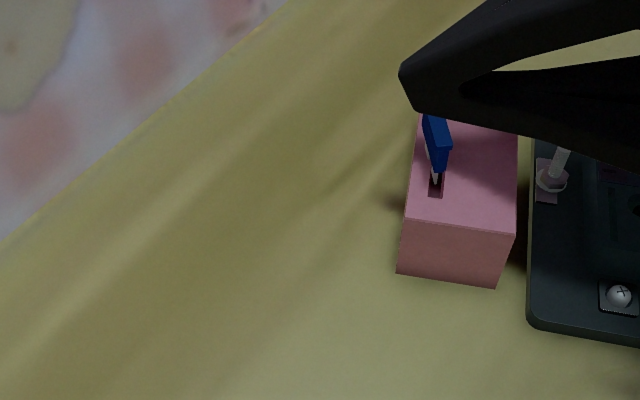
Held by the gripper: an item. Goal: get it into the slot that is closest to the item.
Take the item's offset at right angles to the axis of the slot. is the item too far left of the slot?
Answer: yes
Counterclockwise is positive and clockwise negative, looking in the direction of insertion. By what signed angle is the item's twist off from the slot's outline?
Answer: +16.7°
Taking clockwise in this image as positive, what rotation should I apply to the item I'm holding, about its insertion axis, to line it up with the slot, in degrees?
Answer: +16.7°
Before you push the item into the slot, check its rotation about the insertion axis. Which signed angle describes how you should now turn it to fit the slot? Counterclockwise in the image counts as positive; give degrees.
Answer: -16.7°
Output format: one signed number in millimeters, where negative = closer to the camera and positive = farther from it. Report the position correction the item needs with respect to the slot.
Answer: -2
